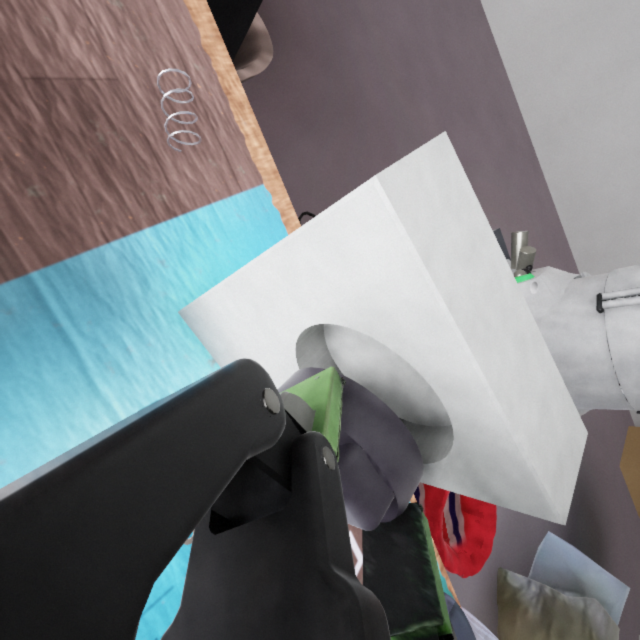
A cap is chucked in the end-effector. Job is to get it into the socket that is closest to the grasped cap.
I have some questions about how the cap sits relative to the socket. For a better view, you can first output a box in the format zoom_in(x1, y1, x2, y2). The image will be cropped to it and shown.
zoom_in(240, 270, 570, 600)
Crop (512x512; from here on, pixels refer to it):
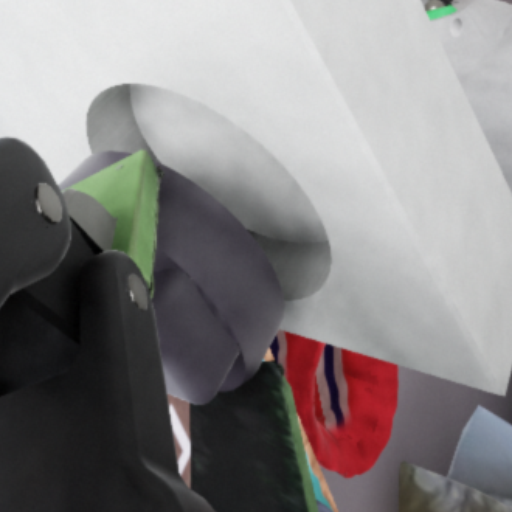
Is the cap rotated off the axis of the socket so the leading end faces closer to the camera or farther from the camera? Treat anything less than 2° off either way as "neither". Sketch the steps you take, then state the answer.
Leading end at (169, 246)
10 mm back along its center line: (146, 276)
If it were straight, that would be at (146, 277)
The difference has a component of 0.9 px closer to the camera
At about 1.4 px/mm, that's 0.9 / 1.4 = 0.6 mm
Its rear end leans asin(0.6 / 10) = 3° that way, so its leading end points farther from the camera
So: Farther
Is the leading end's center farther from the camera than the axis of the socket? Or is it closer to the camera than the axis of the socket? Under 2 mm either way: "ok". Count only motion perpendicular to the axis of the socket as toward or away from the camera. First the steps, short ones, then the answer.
Leading end at (169, 246), socket at (191, 197)
Gap along the axis ≈ 3.1 mm
Pushed straight in, it lands at (176, 237)
Its miss has a component of 40.6 px farther from the camera
Scale that way ≈ 1.85 px/mm
Offset = 40.6 / 1.85 = 21.9 mm
So: Farther
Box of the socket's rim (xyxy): [86, 83, 331, 300]
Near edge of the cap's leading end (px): (211, 193)
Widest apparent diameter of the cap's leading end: 256 px
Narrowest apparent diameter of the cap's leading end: 115 px
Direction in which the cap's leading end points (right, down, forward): [0.60, -0.53, 0.60]
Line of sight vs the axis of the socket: 61°
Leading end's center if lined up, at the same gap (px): (184, 207)
